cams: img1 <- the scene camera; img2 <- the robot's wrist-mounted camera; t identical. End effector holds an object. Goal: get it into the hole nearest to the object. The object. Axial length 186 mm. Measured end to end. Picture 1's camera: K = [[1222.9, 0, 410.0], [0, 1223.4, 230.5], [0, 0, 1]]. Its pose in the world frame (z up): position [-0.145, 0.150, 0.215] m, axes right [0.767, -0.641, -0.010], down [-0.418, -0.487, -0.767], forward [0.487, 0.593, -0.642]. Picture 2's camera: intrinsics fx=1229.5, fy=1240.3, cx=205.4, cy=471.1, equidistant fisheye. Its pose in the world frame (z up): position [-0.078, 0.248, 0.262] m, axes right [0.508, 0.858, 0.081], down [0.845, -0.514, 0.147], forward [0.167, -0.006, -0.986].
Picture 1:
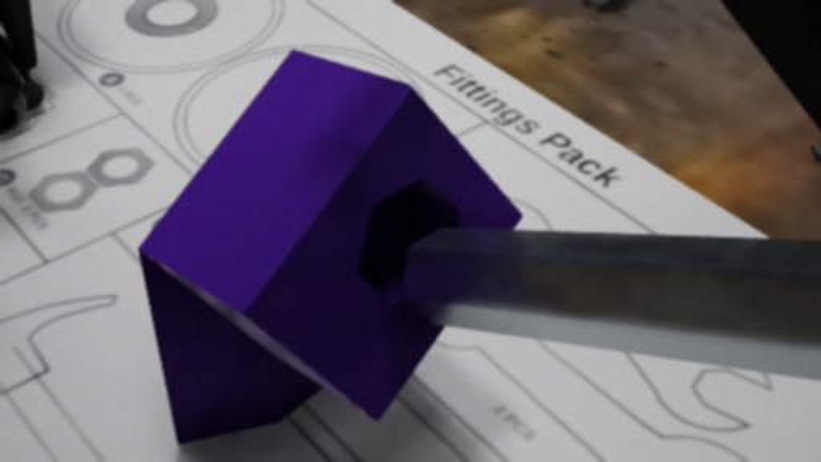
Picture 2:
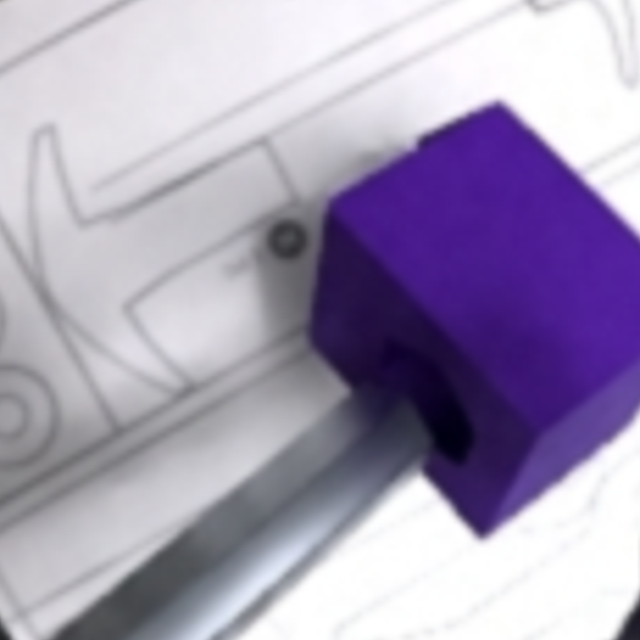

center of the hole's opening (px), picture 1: (410, 241)
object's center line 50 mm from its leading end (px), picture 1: (632, 293)
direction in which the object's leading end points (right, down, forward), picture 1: [-0.57, -0.02, 0.82]
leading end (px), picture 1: (439, 275)
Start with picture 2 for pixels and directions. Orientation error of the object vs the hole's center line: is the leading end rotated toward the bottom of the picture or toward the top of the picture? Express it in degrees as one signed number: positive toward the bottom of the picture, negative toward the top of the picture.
-5.0
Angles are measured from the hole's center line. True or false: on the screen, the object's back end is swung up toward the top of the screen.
False
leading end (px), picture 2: (391, 427)
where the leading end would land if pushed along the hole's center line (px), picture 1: (424, 268)
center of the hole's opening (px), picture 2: (425, 402)
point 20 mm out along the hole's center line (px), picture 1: (481, 274)
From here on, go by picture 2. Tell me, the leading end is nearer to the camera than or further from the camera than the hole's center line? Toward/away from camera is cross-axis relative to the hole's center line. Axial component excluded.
further
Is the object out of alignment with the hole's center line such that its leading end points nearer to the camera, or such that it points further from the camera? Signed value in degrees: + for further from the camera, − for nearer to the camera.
14.7
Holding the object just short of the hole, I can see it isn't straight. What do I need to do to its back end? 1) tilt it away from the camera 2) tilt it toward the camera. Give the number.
1
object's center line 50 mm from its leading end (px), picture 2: (184, 606)
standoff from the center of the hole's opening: 5 mm
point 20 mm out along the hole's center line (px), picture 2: (331, 467)
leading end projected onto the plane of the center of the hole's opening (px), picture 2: (412, 413)
